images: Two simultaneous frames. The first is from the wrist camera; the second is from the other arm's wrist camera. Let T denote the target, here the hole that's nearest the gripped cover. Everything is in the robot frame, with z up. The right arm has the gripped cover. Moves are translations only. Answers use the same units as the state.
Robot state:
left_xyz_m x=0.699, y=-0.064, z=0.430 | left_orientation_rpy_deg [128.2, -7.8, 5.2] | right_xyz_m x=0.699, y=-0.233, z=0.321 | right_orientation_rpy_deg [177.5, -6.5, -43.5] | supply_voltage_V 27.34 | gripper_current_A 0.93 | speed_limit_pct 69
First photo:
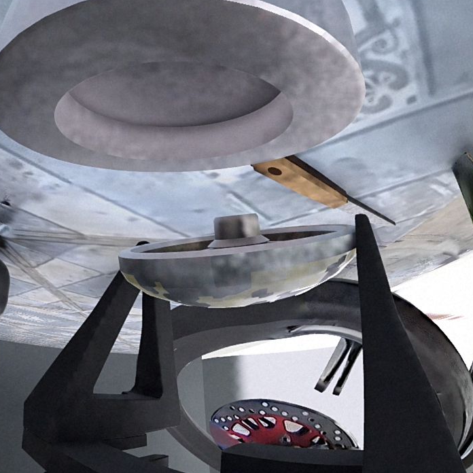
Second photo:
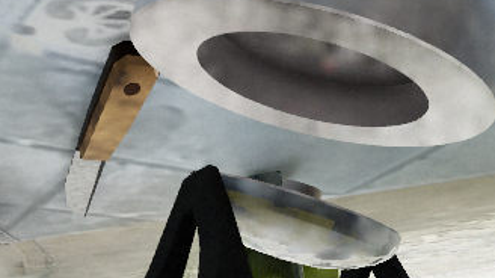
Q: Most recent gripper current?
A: 0.93 A
